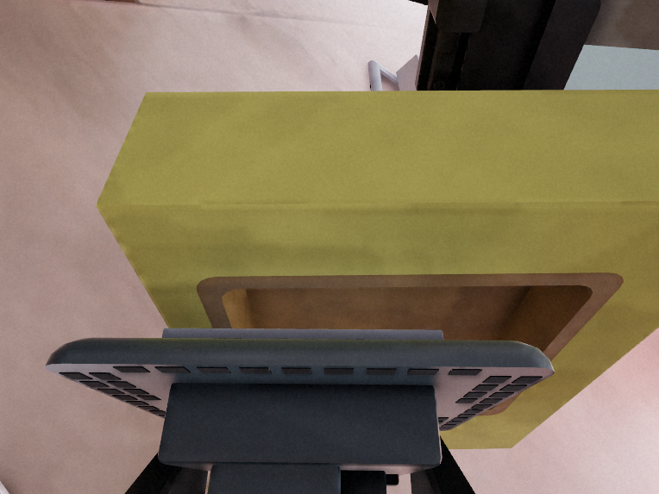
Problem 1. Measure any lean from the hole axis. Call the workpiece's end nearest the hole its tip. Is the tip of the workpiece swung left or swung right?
It's swung right.
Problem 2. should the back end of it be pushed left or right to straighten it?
right
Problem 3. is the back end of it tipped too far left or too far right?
left
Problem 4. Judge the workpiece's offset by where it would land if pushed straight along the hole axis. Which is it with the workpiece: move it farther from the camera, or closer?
Move it farther from the camera, 19.1 mm.
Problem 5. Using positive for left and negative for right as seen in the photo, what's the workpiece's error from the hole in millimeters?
+20.7 mm
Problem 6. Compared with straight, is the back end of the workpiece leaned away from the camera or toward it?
Away from the camera
